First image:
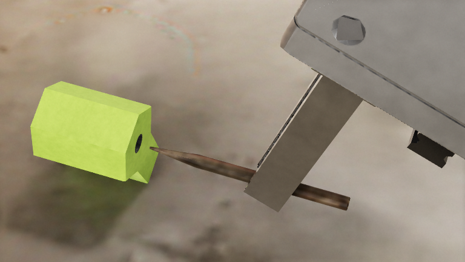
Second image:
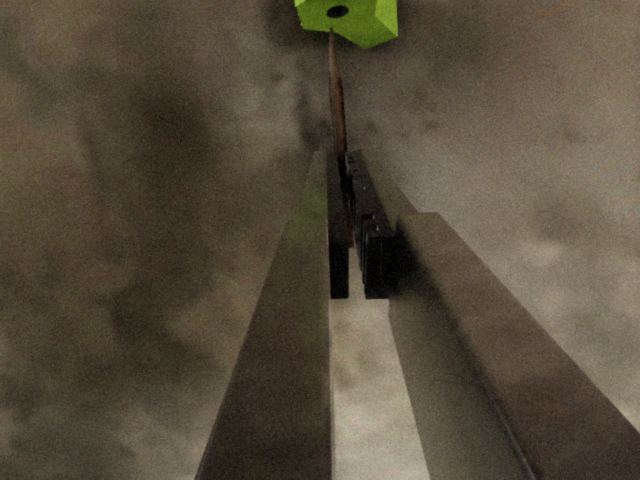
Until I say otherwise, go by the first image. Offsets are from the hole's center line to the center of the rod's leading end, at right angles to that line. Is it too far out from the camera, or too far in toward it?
Too far in toward the camera, 2.9 mm.
